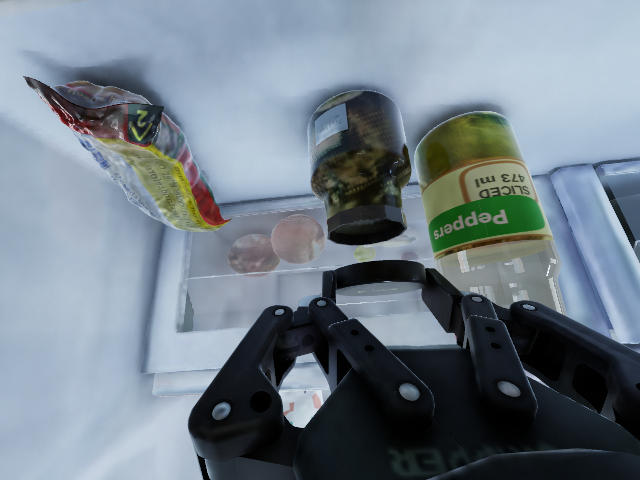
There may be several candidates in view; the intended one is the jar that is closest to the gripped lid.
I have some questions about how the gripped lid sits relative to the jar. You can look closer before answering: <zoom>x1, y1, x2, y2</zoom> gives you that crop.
<zoom>290, 180, 440, 330</zoom>
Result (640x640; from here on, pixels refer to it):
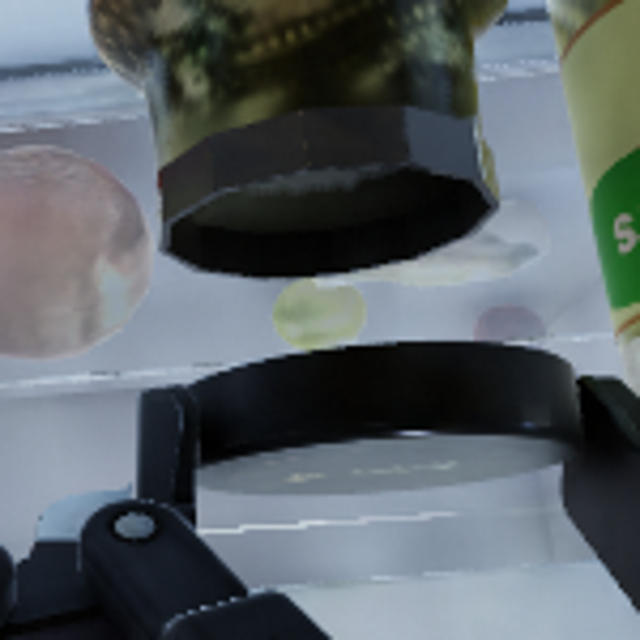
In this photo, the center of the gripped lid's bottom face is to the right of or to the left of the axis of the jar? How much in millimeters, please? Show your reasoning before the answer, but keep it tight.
Leading end at (366, 390), jar at (324, 230)
Gap along the axis ≈ 24.8 mm
Pushed straight on, it lands at (346, 235)
Its miss has a component of 20.5 px to the right
Scale that way ≈ 6.51 px/mm
Offset = 20.5 / 6.51 = 3.1 mm
Answer: 3.1 mm right
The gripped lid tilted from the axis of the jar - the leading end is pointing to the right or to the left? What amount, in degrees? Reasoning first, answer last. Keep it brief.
Leading end at (366, 390)
10 mm back along its center line: (373, 457)
If it were straight, that would be at (374, 457)
The difference has a component of 0.9 px to the left
At about 6.9 px/mm, that's 0.9 / 6.9 = 0.1 mm
Its rear end leans asin(0.1 / 10) = 1° that way, so its leading end points to the right
Answer: 1° right
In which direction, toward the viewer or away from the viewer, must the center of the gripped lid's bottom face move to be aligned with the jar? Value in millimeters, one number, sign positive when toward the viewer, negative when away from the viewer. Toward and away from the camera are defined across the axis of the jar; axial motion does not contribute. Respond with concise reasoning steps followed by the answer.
Leading end at (366, 390), jar at (324, 230)
Gap along the axis ≈ 24.8 mm
Pushed straight on, it lands at (346, 235)
Its miss has a component of 8.2 px away from the viewer
Scale that way ≈ 2.02 px/mm
Offset = 8.2 / 2.02 = 4.1 mm
Answer: 4.1
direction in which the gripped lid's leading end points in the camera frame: [-0.04, -0.94, 0.33]
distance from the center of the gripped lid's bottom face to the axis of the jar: 5.1 mm
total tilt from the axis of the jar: 2°
